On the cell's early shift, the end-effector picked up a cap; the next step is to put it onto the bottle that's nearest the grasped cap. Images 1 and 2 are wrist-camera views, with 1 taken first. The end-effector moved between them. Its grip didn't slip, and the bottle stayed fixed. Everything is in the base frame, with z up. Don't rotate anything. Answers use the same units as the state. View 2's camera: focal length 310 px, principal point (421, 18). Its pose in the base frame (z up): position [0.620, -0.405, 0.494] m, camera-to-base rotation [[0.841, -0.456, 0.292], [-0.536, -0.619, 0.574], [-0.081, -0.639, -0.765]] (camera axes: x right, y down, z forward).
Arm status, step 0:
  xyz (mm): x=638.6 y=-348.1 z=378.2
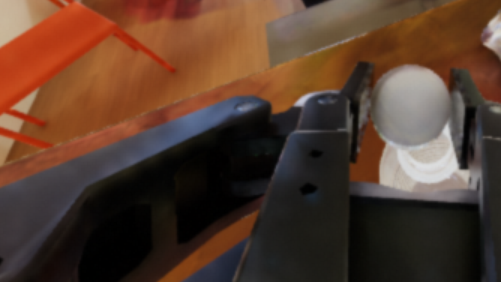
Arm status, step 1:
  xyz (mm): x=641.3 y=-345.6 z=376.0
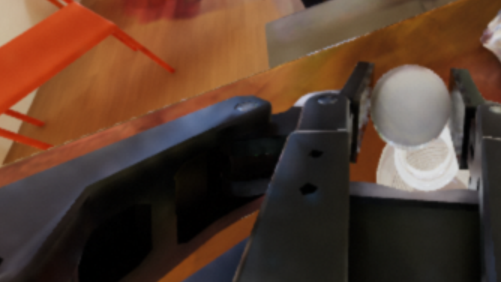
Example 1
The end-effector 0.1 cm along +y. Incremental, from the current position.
x=0.0 y=1.0 z=0.0
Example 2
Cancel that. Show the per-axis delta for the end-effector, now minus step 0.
x=2.7 y=2.5 z=-2.2
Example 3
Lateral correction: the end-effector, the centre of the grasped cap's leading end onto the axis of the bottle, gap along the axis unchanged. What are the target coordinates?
x=641.9 y=-352.8 z=376.0
